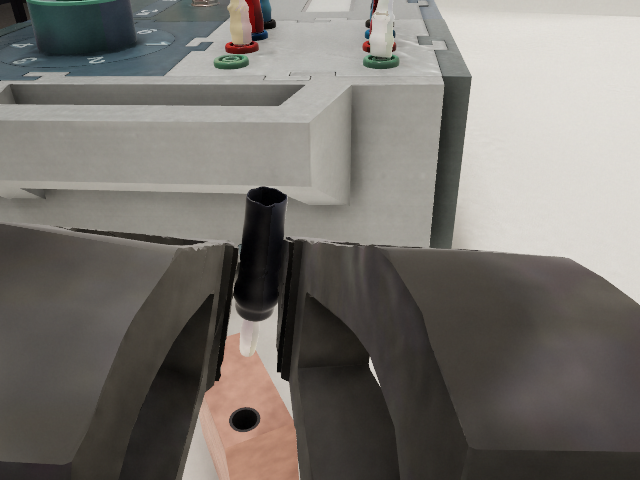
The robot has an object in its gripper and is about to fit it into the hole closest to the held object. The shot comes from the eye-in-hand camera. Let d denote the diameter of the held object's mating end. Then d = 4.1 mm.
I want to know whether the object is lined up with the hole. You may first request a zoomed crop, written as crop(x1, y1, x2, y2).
crop(140, 220, 400, 480)
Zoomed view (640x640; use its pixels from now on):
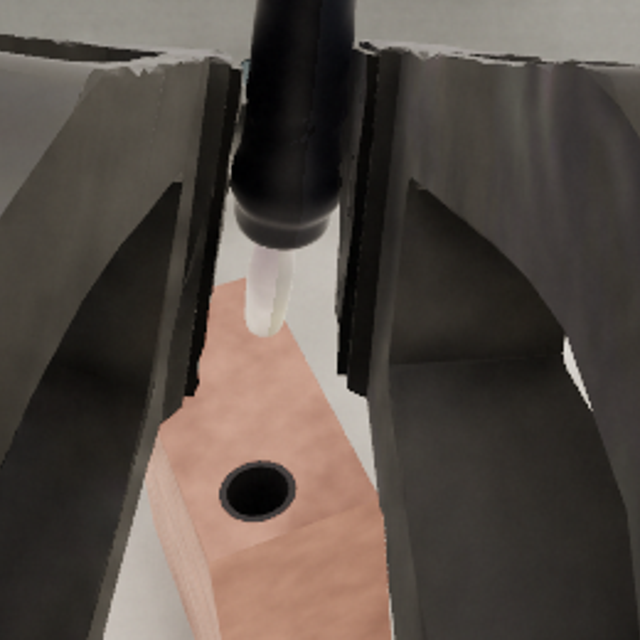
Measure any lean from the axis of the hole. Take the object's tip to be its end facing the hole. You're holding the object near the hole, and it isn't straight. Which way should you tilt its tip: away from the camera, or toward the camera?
toward
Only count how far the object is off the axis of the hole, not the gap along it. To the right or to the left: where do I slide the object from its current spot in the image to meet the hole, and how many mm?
To the left, 2.5 mm
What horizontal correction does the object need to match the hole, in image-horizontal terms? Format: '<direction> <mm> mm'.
left 2.5 mm
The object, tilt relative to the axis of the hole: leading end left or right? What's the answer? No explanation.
left
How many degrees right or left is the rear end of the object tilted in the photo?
8° right.
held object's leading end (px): (263, 326)
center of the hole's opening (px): (257, 490)
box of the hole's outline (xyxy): [226, 466, 289, 516]
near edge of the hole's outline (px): (260, 515)
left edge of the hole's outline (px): (225, 496)
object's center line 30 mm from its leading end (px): (289, 79)
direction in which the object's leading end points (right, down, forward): [-0.15, 0.76, 0.64]
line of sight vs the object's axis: 39 degrees
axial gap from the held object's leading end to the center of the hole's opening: 21.3 mm
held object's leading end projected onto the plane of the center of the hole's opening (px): (283, 487)
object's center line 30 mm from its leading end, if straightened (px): (229, 44)
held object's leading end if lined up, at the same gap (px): (235, 329)
